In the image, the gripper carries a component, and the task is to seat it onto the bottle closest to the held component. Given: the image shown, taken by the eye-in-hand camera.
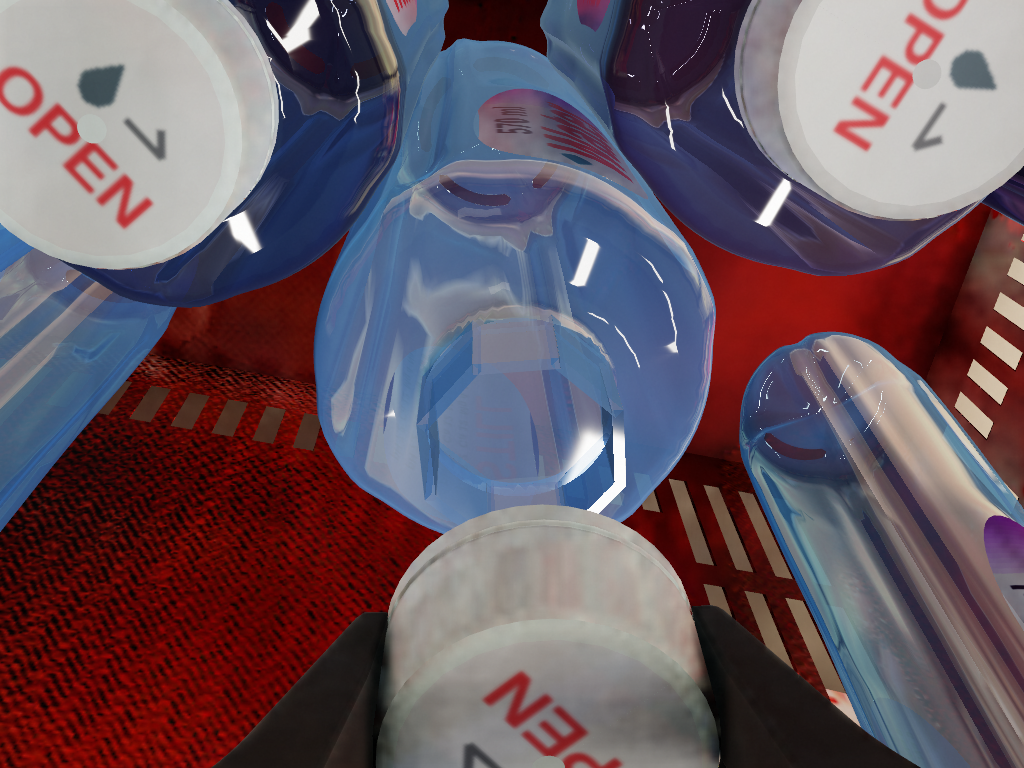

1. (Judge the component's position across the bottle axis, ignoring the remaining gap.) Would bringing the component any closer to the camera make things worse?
No

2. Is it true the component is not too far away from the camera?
No

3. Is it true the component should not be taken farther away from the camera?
Yes
